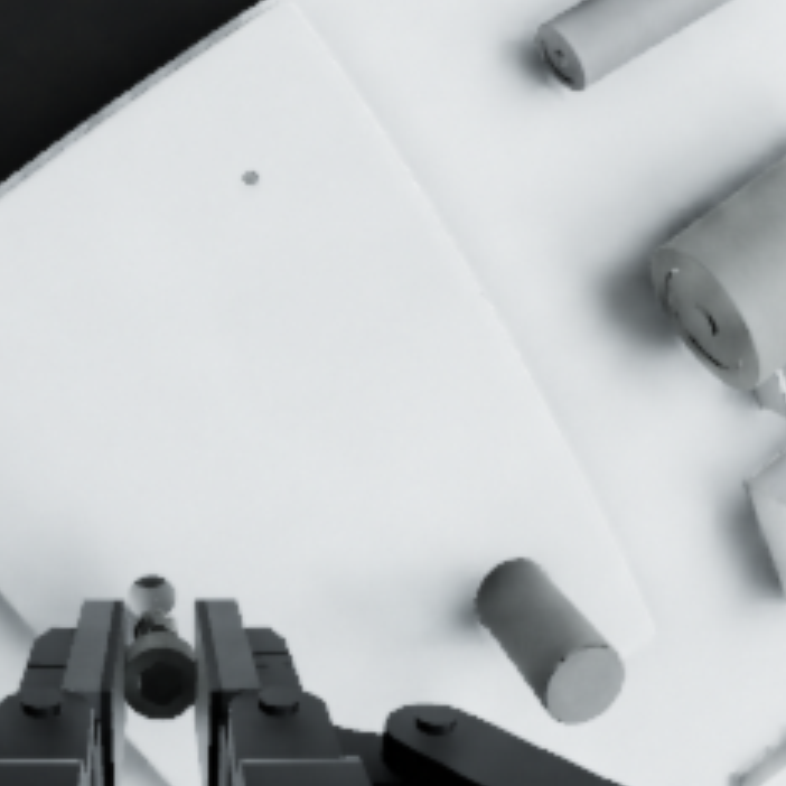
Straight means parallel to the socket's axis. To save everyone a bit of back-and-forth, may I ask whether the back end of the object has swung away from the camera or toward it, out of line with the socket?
Toward
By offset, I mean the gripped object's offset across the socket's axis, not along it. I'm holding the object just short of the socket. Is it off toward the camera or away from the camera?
It's off away from the camera.
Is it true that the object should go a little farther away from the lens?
No
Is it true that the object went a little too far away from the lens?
Yes
